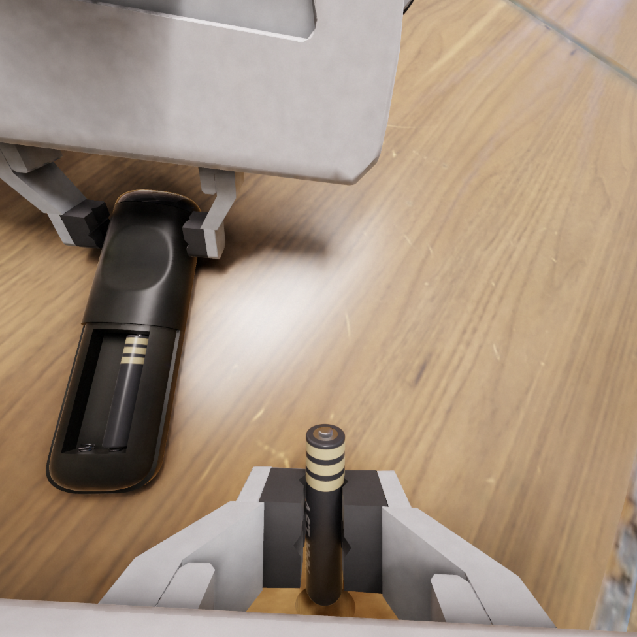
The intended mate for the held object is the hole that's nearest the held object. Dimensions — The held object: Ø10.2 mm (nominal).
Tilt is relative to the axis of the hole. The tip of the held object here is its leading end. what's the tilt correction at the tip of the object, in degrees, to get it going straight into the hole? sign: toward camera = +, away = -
+22°

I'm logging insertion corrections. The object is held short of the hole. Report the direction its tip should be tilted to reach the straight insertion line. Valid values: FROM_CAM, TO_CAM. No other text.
TO_CAM

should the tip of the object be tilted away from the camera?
no
